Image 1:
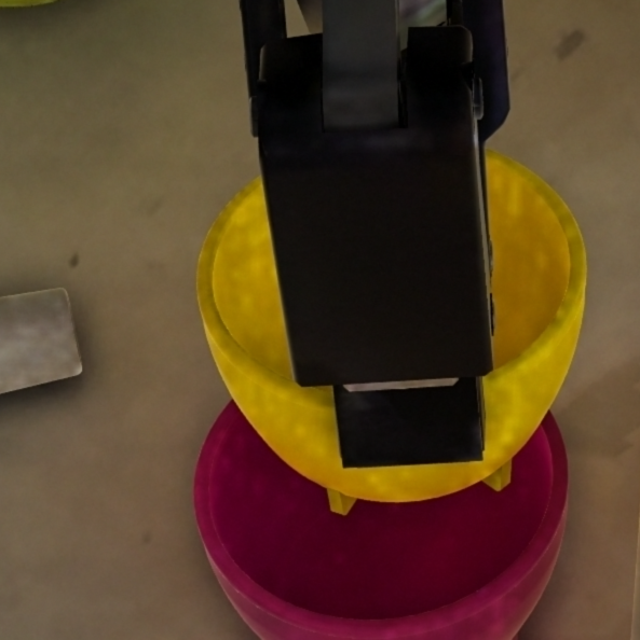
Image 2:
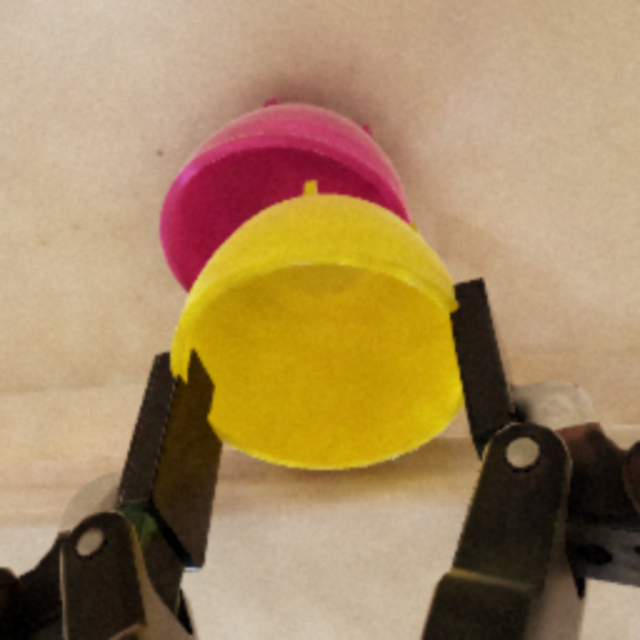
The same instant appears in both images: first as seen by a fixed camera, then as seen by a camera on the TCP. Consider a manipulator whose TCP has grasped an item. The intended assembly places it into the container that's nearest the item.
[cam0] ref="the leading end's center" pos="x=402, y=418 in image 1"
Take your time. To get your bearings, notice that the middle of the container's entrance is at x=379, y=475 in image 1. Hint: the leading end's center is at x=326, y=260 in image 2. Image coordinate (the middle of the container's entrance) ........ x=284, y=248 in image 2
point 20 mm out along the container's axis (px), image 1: x=368, y=397
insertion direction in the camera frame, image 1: [0.10, 0.63, 0.77]
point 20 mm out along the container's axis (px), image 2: x=271, y=307
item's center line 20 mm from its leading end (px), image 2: x=325, y=321
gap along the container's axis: 2 mm
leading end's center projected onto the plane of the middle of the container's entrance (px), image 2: x=327, y=254
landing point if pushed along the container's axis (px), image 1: x=403, y=427

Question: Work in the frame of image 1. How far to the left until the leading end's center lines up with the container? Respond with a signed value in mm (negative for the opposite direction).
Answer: 5

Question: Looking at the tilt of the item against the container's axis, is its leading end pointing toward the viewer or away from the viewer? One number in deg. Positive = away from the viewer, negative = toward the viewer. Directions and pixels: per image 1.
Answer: -4.6

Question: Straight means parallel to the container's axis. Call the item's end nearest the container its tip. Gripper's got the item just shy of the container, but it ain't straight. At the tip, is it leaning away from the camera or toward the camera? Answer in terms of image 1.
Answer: Toward

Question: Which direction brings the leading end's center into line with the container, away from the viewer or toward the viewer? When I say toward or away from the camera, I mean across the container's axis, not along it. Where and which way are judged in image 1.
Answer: toward

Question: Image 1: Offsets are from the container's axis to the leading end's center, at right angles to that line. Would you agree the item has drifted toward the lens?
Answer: No

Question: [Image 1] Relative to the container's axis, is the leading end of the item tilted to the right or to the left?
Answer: left

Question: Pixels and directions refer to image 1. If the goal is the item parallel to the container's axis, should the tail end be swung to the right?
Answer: no
